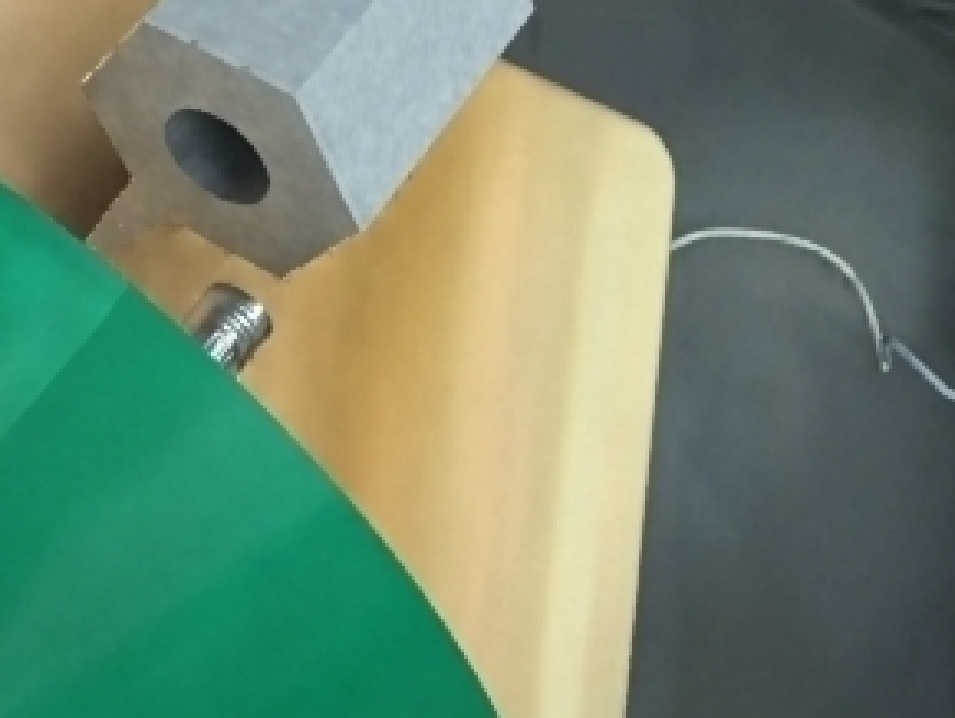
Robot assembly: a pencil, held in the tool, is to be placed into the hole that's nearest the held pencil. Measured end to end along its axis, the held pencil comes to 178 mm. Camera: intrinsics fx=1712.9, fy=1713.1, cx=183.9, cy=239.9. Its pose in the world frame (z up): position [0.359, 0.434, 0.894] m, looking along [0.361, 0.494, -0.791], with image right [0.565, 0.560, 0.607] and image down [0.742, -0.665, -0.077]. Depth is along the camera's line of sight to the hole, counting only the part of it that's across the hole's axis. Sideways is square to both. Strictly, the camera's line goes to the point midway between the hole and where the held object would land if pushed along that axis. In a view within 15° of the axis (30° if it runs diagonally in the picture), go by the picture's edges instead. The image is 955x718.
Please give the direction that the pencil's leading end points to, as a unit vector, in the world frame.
[0.01, 1.00, -0.01]
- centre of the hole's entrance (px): (215, 156)
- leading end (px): (239, 311)
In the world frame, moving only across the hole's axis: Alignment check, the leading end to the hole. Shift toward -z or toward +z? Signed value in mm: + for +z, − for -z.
1.5
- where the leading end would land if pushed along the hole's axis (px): (280, 259)
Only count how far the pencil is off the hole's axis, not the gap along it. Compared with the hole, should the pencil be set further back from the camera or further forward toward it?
Further forward
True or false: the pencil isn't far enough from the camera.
False
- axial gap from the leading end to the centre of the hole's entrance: 7.7 mm
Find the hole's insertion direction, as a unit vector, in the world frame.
[0.00, 1.00, 0.00]
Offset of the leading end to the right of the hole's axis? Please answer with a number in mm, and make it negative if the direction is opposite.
11.5
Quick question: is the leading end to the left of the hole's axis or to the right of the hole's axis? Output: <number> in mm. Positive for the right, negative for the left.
11.5
